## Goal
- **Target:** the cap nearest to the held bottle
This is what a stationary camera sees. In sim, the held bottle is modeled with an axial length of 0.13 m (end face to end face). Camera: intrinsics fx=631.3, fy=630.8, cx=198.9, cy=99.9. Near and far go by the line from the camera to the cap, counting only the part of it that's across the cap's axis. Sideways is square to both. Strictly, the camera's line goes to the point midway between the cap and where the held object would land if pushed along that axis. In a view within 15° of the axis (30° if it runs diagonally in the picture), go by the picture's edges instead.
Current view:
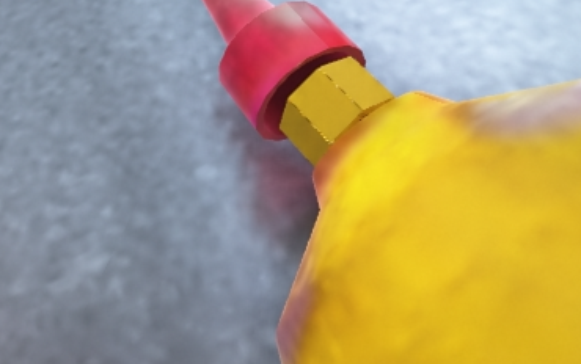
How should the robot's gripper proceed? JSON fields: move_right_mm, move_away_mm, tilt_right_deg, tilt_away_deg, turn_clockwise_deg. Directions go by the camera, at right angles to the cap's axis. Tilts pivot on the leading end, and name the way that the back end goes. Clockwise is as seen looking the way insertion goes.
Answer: {"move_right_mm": -0.9, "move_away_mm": 2.0, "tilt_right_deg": -4, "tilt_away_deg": -1, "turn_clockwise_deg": 0}

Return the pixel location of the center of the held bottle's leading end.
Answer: (322,98)

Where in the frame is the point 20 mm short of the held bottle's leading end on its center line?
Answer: (421,198)

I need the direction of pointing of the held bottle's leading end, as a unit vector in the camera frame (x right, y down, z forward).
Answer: [-0.52, -0.64, 0.57]

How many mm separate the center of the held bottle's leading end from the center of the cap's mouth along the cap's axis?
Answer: 2.8 mm

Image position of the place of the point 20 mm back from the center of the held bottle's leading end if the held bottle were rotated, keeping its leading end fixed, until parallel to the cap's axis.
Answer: (411,205)

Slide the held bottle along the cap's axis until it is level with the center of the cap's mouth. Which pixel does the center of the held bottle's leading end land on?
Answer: (311,85)
